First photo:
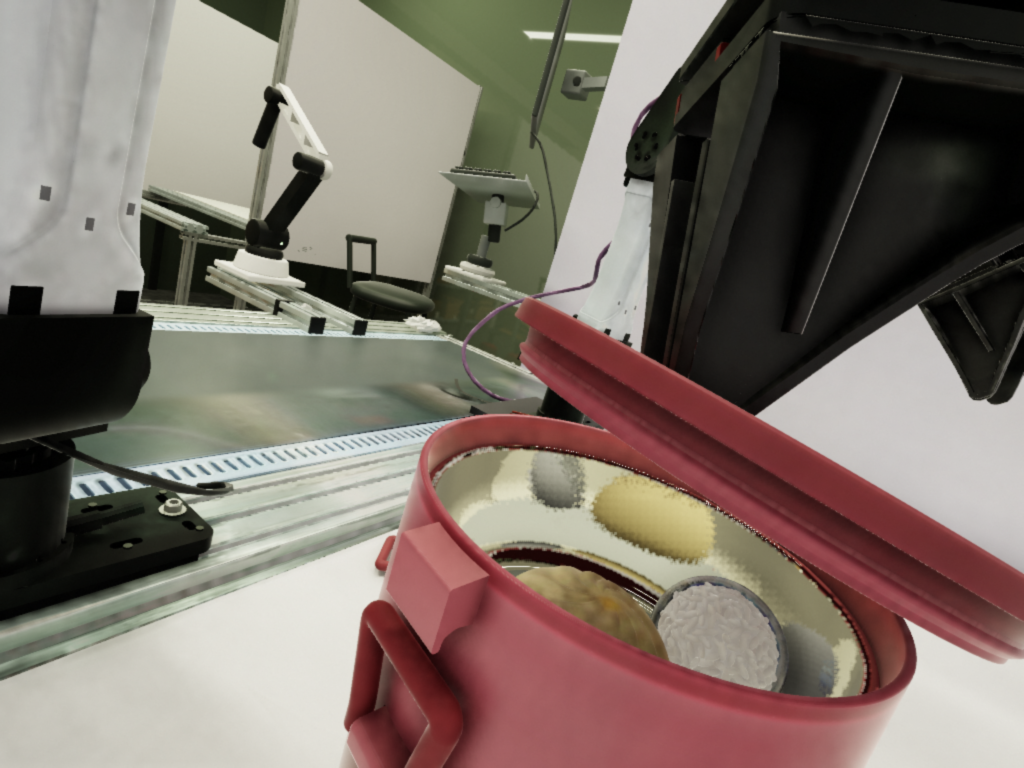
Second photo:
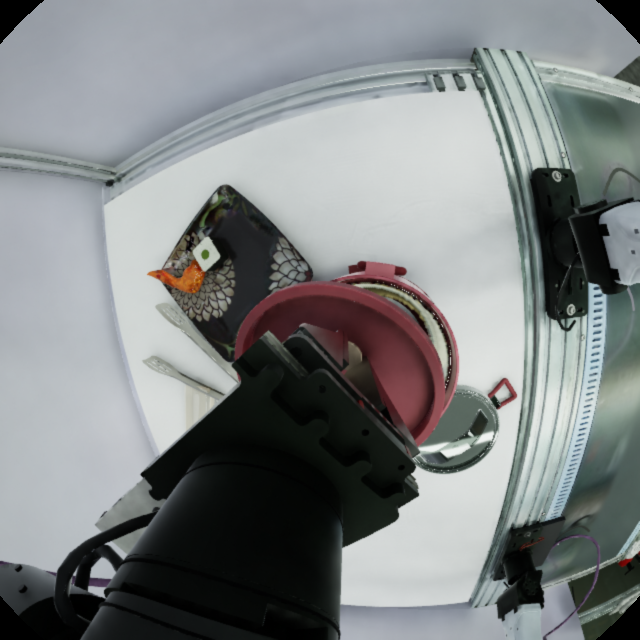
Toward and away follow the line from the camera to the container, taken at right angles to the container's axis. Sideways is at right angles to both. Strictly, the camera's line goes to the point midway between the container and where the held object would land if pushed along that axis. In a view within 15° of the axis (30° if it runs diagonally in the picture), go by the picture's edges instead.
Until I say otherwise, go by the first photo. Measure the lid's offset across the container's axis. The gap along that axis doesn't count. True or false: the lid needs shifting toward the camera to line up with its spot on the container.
False
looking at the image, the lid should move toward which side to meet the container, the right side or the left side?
the left side
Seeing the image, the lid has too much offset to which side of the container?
The right
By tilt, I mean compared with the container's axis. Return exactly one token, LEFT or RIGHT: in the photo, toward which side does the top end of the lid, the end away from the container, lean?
RIGHT
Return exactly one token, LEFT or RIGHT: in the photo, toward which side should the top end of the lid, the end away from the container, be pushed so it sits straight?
LEFT
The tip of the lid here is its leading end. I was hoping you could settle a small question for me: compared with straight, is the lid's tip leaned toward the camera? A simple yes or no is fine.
Yes
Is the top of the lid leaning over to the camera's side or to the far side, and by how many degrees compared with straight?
To the far side, 10.9 degrees.
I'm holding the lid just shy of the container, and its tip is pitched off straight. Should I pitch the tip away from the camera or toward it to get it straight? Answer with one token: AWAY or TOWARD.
AWAY
